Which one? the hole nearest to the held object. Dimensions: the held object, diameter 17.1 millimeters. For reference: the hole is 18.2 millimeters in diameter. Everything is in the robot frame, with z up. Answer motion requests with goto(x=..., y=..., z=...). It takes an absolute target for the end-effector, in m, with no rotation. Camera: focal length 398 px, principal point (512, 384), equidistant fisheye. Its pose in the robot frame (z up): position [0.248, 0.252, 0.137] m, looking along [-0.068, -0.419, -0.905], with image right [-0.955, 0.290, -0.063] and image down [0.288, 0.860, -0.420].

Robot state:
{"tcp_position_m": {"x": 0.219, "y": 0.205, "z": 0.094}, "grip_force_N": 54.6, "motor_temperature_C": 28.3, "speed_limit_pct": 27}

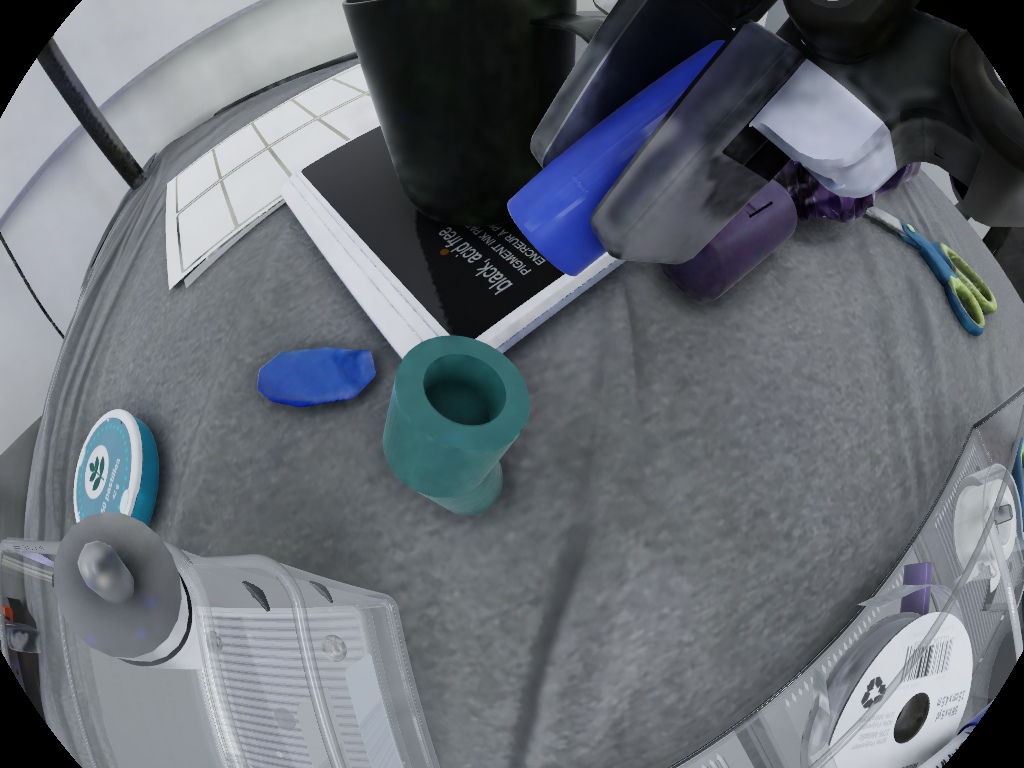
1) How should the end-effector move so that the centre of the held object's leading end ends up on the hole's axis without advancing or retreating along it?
goto(x=0.223, y=0.211, z=0.097)
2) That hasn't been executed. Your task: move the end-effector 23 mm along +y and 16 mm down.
goto(x=0.219, y=0.228, z=0.078)
